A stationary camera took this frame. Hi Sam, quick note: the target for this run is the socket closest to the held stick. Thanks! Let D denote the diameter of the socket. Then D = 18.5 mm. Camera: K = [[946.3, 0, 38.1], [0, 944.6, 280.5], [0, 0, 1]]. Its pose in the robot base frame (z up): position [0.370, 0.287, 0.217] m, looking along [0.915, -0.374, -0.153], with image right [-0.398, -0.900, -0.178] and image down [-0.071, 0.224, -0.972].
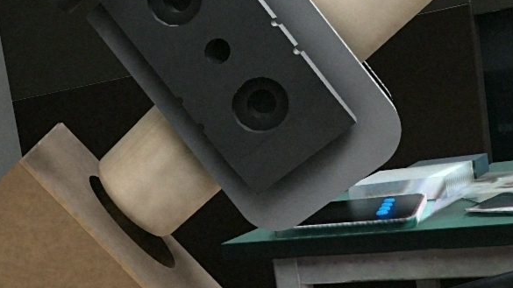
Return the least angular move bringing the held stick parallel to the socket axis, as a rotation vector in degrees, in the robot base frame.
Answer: [2, 2, 5]
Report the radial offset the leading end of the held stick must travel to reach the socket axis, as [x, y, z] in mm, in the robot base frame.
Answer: [0.6, -2.1, -1.9]
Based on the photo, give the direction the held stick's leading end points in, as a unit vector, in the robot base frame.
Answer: [0.59, 0.59, -0.56]
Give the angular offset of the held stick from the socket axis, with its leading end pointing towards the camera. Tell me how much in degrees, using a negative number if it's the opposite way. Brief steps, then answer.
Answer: If it were straight, the held stick would be seen about 79° from end-on
It's seen about 74° from end-on
Its tail end leans 79 - 74 = 5° closer to the camera, so its leading end points farther from the camera
Answer: -5
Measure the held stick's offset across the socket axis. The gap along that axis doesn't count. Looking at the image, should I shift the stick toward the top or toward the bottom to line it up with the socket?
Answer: Shift it toward the bottom of the image.
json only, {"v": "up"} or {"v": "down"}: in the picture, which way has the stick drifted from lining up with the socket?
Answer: {"v": "up"}
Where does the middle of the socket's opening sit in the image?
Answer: [132, 221]
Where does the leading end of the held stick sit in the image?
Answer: [129, 202]
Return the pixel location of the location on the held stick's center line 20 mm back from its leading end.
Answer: [230, 106]
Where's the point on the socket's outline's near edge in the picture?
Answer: [123, 230]
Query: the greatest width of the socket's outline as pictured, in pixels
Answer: 124
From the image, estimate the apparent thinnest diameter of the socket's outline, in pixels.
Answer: 25
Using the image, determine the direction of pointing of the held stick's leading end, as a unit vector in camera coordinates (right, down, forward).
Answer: [-0.66, 0.63, 0.40]
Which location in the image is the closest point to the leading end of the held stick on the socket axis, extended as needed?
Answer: [142, 212]
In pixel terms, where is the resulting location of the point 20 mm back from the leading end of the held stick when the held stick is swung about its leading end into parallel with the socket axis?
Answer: [233, 106]
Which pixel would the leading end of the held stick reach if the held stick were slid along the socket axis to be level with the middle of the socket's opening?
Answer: [120, 211]
